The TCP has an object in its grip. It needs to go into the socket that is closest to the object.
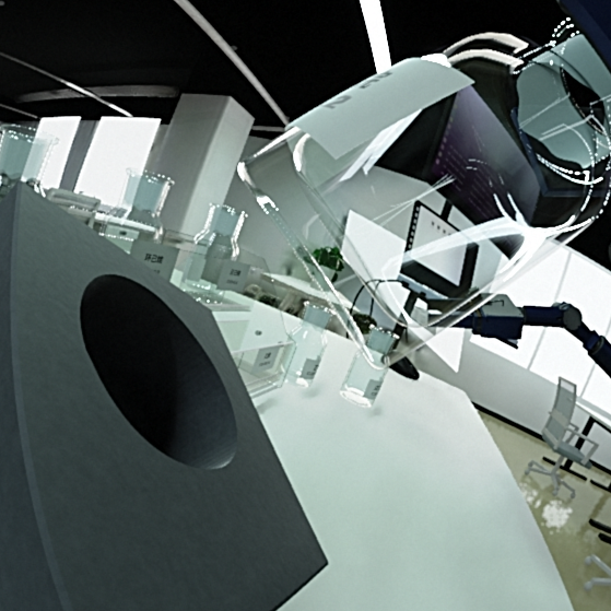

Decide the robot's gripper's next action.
Shift the object 0.51 cm away from the viewer. Then guide it straight in.
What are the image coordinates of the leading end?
x=306, y=268
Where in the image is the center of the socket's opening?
x=168, y=366
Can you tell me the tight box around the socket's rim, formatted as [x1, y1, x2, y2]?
[80, 274, 237, 469]
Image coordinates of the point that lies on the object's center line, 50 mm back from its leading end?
x=515, y=139
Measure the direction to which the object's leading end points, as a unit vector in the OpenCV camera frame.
[-0.82, 0.53, 0.23]
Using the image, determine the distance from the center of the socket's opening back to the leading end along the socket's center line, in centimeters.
3.42 cm
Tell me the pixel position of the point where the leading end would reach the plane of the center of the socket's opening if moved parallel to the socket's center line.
x=158, y=370
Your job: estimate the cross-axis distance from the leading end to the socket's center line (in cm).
0.51 cm
